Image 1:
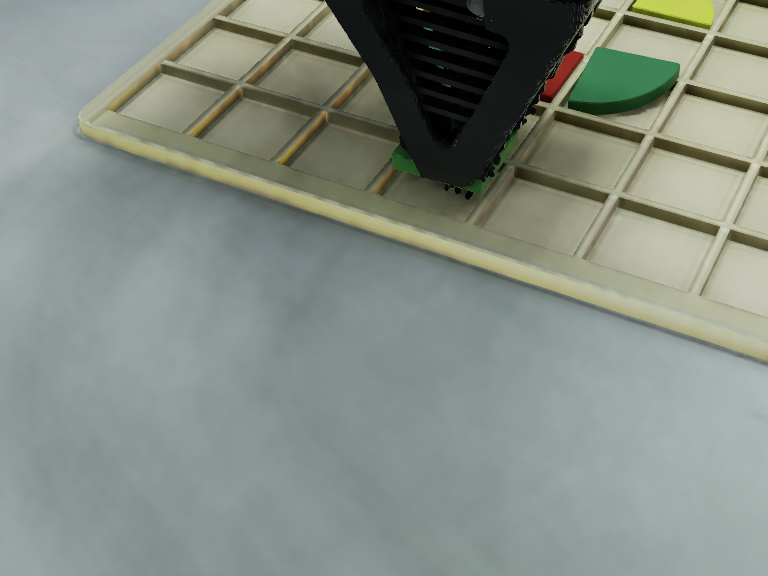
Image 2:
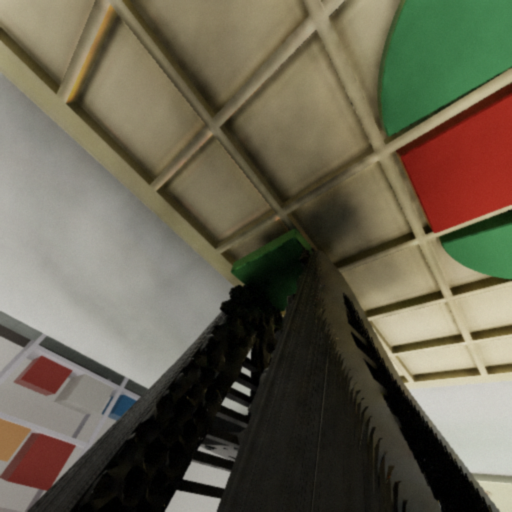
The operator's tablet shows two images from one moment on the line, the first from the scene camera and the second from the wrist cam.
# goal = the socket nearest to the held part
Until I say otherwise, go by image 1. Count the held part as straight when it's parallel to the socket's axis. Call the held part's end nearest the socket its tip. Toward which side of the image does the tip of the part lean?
Left
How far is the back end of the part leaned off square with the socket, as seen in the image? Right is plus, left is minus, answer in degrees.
2°
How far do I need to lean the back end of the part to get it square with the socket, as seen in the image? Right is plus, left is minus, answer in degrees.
-2°
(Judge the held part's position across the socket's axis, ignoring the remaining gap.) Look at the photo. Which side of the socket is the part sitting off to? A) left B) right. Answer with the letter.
B
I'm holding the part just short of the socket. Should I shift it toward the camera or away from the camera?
I should shift it toward the camera.
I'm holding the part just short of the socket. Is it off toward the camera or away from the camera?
It's off away from the camera.
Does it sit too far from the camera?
Yes.
